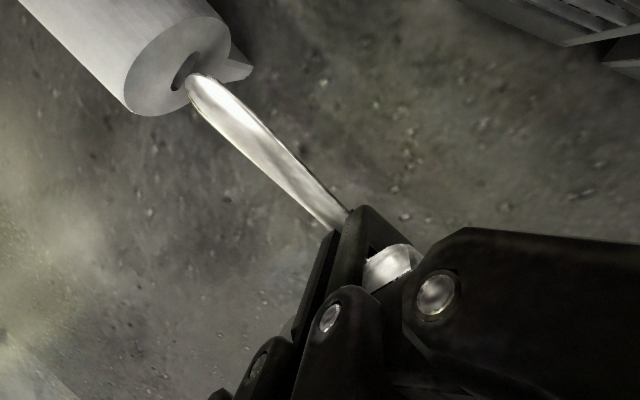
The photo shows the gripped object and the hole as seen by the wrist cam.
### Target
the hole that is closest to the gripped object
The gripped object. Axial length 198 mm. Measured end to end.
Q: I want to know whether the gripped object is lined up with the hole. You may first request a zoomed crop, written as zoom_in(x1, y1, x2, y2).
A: zoom_in(150, 30, 330, 210)
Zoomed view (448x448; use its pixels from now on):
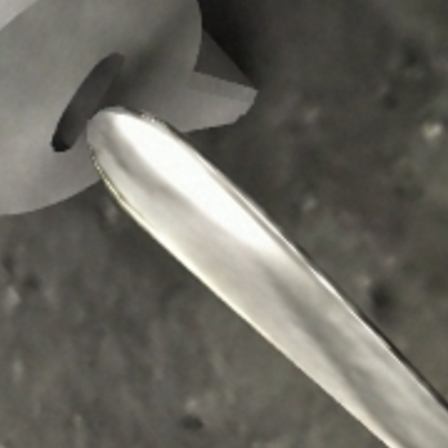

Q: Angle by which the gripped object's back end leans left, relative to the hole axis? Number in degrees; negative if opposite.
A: -4

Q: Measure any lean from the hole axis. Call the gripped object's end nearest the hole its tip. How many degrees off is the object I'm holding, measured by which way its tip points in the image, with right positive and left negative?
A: -4°

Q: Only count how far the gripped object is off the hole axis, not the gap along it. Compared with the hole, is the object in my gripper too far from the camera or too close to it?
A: It's too far from the camera.

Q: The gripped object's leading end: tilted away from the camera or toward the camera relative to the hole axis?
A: away

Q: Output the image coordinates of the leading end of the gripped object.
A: [94, 121]

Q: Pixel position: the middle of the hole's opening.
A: [83, 104]

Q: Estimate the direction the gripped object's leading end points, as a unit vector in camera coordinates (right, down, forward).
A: [-0.73, -0.67, -0.11]

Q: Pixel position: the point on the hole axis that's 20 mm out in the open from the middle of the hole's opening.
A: [213, 241]

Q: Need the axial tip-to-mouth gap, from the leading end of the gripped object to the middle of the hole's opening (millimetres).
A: 1.1

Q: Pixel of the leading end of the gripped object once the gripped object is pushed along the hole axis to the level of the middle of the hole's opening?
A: [87, 113]
